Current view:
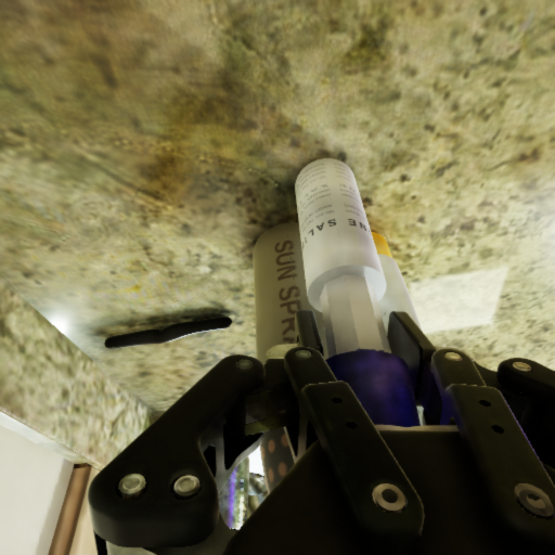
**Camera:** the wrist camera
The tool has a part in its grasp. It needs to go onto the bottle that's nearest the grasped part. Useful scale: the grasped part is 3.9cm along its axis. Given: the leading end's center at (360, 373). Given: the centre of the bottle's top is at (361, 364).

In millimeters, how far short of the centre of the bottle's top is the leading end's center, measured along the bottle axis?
3 mm
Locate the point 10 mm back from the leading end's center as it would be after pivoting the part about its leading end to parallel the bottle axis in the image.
(365, 398)
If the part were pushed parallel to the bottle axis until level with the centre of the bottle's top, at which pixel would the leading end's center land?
(358, 365)
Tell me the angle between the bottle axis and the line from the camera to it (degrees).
61.6 degrees
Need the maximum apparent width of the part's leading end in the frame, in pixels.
95 px
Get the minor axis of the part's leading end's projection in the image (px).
44 px
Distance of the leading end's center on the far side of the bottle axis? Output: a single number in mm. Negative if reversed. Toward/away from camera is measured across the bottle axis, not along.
0
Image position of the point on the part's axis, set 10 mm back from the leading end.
(363, 398)
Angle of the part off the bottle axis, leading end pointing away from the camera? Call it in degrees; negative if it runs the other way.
0.0
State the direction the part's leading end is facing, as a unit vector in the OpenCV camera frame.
[0.01, -0.75, 0.66]
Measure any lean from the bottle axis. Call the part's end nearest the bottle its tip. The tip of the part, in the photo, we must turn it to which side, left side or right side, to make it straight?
left
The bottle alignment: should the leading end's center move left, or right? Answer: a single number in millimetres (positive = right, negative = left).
+1
